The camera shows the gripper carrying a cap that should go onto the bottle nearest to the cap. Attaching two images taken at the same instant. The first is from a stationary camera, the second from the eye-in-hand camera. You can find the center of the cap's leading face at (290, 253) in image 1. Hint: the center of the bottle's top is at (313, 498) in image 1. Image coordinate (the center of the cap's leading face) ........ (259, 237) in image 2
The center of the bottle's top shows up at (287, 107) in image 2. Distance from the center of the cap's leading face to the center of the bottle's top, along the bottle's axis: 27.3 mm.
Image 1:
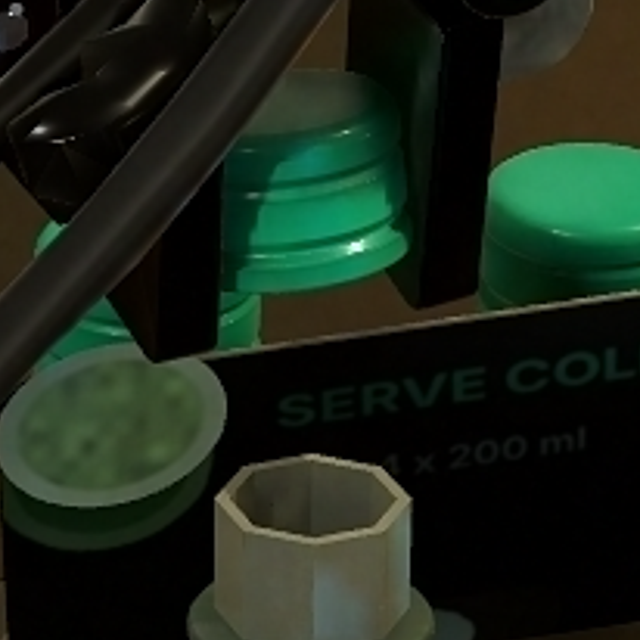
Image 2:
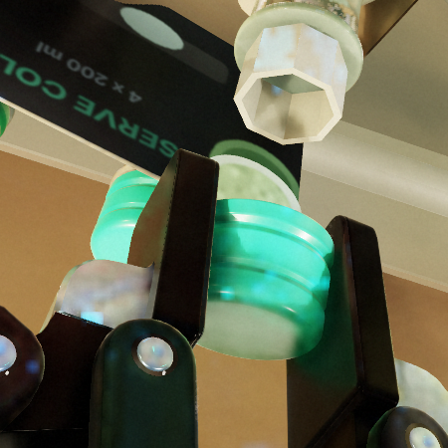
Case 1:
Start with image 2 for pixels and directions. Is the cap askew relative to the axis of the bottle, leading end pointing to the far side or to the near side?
near side

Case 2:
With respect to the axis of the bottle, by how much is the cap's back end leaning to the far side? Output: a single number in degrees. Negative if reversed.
9

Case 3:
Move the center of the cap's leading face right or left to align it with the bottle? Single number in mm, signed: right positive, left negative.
0.3

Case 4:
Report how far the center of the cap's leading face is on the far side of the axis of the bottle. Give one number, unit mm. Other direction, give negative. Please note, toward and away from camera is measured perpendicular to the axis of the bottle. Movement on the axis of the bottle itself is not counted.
4.5
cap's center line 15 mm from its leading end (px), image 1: (276, 117)
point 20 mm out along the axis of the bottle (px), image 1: (316, 330)
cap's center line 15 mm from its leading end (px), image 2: (242, 321)
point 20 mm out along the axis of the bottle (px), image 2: (271, 188)
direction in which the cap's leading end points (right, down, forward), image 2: [0.15, -0.76, 0.63]
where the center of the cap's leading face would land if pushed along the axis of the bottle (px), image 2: (282, 123)
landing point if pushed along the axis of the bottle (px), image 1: (287, 483)

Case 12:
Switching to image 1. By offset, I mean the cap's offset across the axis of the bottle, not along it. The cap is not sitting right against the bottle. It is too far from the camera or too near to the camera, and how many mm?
Too far from the camera, by 3.5 mm.

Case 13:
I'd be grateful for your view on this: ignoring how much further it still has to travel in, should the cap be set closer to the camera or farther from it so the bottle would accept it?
closer
